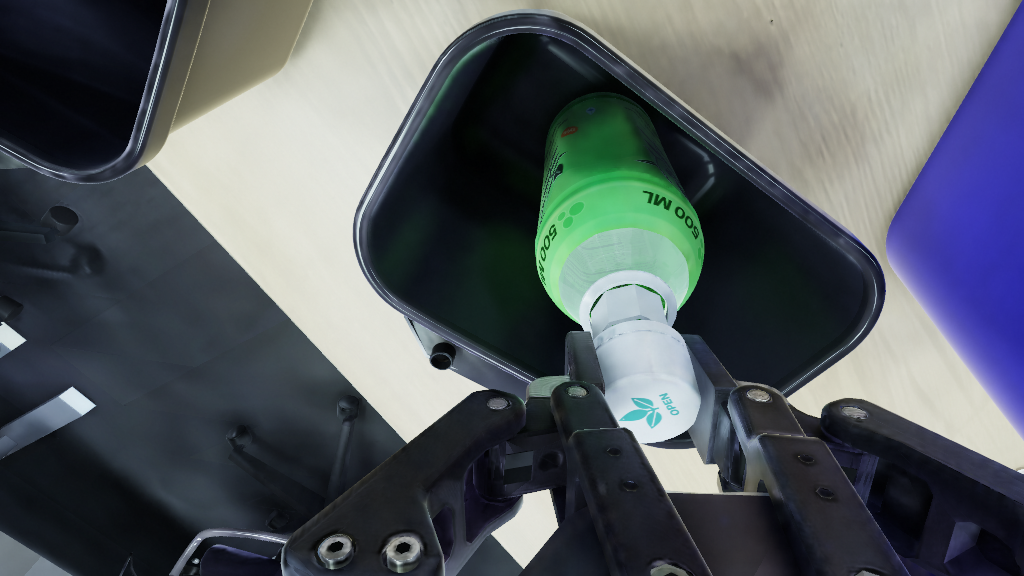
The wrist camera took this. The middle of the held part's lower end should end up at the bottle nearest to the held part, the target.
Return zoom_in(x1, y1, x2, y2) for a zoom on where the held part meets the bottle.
zoom_in(560, 280, 710, 430)
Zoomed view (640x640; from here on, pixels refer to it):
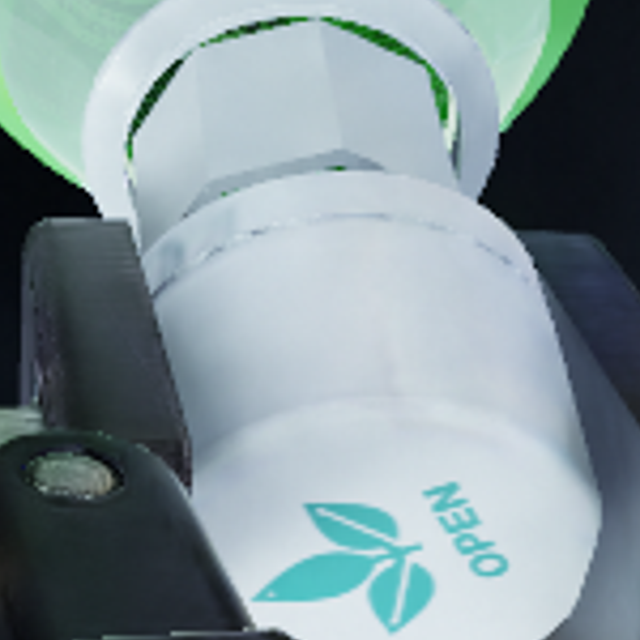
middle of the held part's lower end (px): (321, 324)
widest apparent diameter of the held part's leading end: 431 px
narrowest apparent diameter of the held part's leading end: 292 px
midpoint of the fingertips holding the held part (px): (300, 344)
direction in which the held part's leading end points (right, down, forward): [0.04, -0.62, 0.78]
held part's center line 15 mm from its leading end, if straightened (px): (345, 472)
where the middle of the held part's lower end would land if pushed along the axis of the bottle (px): (315, 289)
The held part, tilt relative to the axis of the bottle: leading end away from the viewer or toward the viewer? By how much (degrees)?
7 degrees toward
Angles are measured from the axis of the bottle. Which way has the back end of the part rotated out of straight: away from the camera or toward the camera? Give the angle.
Away from the camera, 7°
